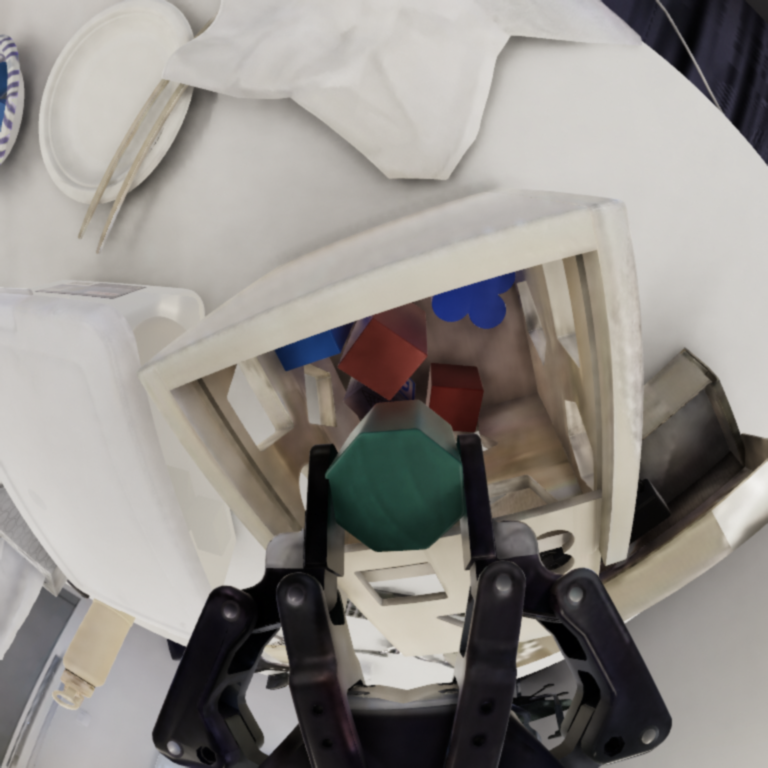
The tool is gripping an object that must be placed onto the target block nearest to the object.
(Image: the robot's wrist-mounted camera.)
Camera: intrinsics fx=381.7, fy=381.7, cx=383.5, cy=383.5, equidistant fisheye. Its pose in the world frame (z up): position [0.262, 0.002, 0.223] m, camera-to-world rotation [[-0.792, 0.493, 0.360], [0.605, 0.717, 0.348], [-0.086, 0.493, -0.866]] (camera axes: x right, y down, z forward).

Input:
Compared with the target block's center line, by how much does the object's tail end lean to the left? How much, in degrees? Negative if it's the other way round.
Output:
3
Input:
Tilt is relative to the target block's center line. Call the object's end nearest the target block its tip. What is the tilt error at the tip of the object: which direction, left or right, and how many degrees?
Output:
Right, 3°
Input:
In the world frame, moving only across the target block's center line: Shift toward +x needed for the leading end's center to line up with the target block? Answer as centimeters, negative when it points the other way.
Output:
-0.12
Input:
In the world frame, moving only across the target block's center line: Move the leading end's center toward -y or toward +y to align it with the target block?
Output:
-y
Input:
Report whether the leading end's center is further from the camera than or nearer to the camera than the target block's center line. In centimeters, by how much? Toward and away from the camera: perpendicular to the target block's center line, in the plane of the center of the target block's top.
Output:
further, 1.58 cm
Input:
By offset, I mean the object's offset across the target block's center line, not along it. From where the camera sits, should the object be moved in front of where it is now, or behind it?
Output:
in front
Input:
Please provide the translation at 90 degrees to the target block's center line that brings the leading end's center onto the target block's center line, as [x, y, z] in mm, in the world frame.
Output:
[-1.2, -20.4, 0.0]
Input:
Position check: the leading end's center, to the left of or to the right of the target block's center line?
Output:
right
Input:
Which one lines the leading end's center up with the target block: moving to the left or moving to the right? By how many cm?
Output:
left, 1.31 cm
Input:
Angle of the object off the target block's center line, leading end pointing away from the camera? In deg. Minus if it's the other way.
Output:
20
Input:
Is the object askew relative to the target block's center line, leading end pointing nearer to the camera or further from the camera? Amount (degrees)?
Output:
further, 20°
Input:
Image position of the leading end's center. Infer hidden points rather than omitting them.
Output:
(402, 450)
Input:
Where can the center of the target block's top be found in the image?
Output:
(381, 362)
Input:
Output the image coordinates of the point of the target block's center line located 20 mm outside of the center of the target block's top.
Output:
(376, 384)
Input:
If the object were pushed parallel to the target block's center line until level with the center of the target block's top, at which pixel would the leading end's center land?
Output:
(406, 396)
